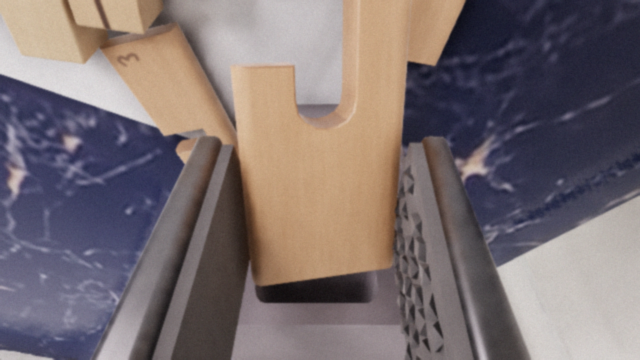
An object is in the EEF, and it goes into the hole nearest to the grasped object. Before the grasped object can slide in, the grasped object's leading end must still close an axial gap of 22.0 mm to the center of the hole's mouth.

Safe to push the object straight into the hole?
Not yet. Tilt the object's tail end 26° towards the camera, pivoting on its leading end. Roll it 13° clockwise, as seen from its tail end. Shift the object 1.7 mm left and 7.8 mm away from the camera. Then slide it straight in.

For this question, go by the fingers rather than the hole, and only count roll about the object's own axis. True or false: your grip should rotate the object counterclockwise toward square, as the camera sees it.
False
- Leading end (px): (323, 265)
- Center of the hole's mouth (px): (316, 280)
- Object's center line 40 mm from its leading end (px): (320, 62)
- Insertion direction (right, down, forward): [0.02, 0.68, 0.74]
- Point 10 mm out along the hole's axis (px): (315, 261)
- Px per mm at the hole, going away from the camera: 3.5
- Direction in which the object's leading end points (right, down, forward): [0.01, 0.93, 0.37]
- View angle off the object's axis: 55°
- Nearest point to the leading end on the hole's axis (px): (313, 234)
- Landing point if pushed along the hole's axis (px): (324, 308)
